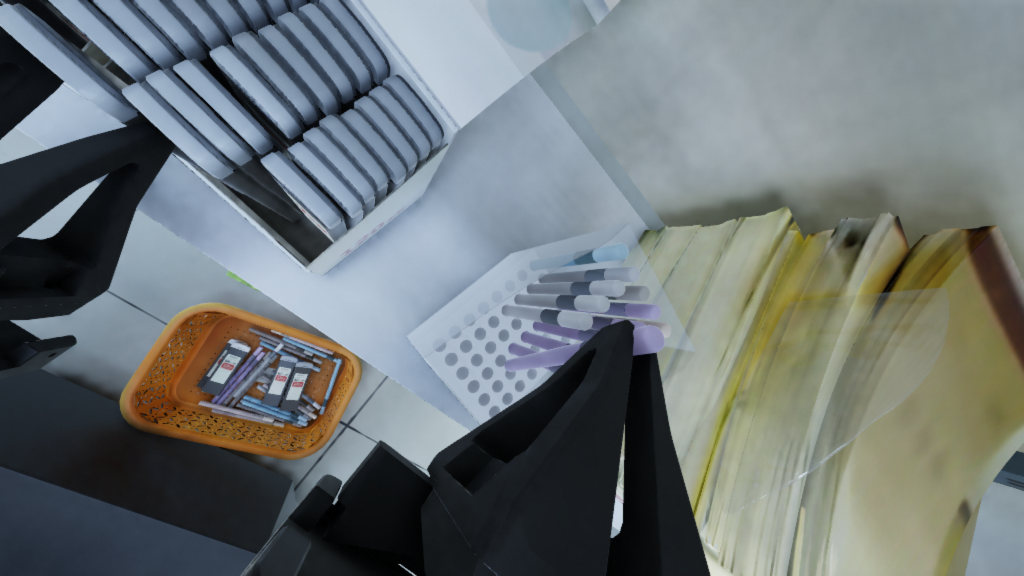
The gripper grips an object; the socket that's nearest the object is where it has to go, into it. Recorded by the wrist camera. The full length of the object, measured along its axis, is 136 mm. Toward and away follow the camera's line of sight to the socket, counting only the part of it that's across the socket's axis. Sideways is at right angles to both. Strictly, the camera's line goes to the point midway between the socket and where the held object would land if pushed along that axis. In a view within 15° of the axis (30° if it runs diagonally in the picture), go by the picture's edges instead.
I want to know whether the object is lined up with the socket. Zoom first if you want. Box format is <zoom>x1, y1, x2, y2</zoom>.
<zoom>470, 320, 570, 420</zoom>
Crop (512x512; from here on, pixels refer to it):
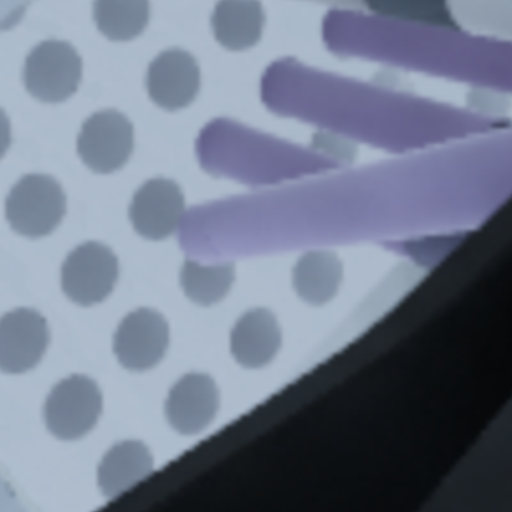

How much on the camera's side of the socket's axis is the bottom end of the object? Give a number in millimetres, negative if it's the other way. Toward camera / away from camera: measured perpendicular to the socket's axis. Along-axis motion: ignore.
-0.2

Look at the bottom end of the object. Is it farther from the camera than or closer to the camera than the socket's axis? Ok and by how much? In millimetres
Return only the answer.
Farther, 0.2 mm

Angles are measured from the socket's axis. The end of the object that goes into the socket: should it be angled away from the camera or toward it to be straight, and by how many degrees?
Toward the camera, 12.2°

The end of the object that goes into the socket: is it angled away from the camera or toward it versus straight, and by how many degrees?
Away from the camera, 12.2°
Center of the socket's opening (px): [159, 209]
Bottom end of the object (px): [201, 233]
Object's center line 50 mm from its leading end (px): [354, 205]
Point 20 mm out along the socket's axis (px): [216, 240]
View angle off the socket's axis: 26.8°
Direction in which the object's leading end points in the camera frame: [-0.35, 0.30, 0.89]
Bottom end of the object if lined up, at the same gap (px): [200, 231]
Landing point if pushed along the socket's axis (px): [159, 211]
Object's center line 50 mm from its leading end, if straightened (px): [390, 336]
